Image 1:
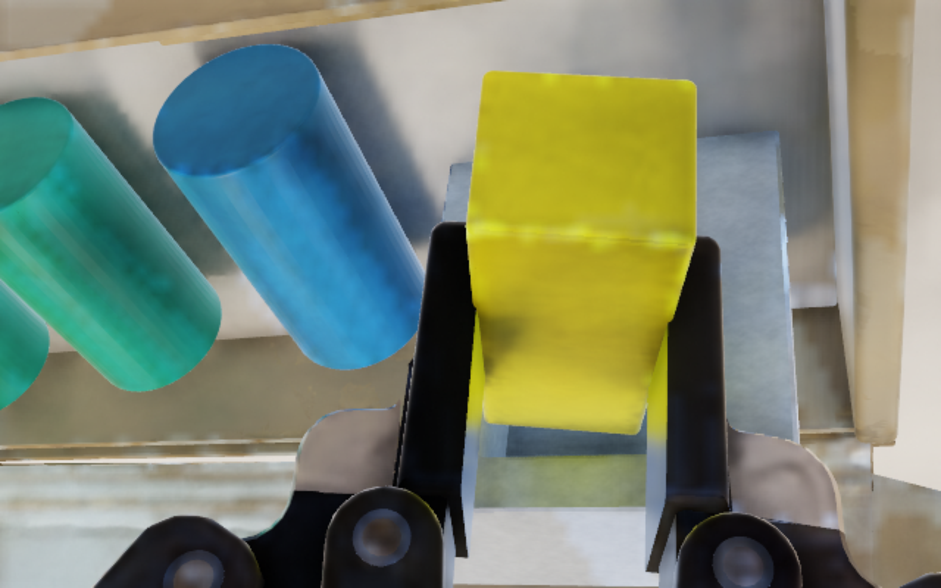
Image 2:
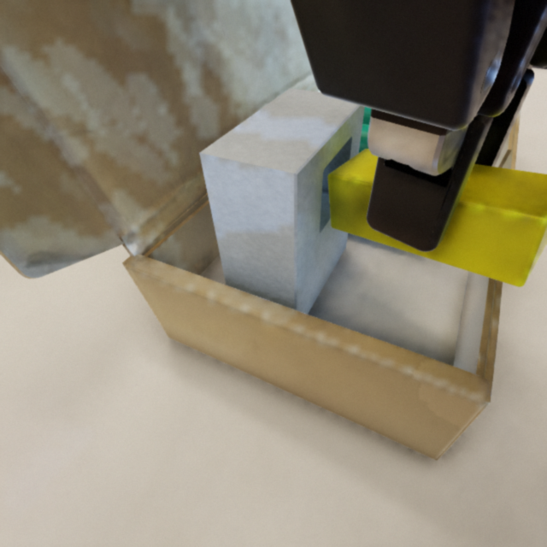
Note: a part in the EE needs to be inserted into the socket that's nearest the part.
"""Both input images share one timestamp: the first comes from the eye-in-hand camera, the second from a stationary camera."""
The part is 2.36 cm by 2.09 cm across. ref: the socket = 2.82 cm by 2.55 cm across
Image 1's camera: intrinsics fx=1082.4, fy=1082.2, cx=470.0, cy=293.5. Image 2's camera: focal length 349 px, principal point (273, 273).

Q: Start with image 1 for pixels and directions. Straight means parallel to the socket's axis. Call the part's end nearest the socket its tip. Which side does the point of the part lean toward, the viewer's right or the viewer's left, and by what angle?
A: The viewer's left, 10°
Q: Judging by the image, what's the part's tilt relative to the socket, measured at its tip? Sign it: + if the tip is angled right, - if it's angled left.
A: -10°
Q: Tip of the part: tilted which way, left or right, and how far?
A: 10° to the left
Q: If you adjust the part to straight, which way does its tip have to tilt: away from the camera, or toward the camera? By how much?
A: Toward the camera, 13 degrees
